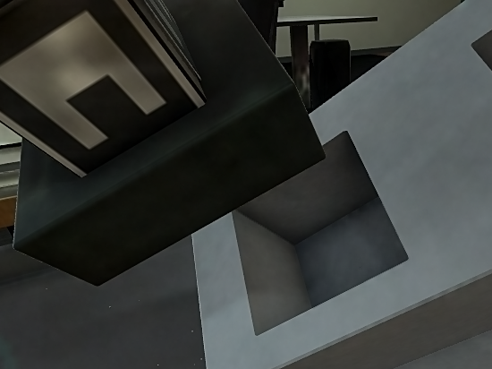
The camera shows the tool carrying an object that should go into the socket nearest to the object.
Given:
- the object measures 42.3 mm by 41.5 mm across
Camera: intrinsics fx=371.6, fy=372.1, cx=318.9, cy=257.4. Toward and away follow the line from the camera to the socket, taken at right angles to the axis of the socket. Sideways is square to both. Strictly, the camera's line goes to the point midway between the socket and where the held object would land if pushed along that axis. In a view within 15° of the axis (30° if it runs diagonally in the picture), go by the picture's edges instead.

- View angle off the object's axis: 57 degrees
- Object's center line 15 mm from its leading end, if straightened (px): [107, 91]
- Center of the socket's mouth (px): [303, 228]
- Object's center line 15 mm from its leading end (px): [124, 77]
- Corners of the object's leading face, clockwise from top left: [87, 136], [253, 35], [327, 160], [97, 290]
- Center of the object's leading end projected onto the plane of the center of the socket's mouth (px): [304, 227]
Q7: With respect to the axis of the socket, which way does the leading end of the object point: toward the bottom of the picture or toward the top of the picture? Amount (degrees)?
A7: 12 degrees down
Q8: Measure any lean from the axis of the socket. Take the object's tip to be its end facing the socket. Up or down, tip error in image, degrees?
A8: Down 12°
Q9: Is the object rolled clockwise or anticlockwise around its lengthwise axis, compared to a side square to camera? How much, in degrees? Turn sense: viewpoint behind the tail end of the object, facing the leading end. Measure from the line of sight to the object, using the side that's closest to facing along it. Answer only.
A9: 16 degrees clockwise
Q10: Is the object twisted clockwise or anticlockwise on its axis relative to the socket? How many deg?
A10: 8 degrees anticlockwise
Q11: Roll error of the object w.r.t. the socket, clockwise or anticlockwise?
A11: Anticlockwise
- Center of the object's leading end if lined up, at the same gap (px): [185, 147]
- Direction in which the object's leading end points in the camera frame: [0.31, 0.43, 0.85]
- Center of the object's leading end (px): [185, 145]
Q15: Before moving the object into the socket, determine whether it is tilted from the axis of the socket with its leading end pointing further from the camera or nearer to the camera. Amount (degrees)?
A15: 6 degrees further
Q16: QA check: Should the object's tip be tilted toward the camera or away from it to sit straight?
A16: The tip should be tilted 6° toward the camera.
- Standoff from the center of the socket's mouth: 40 mm
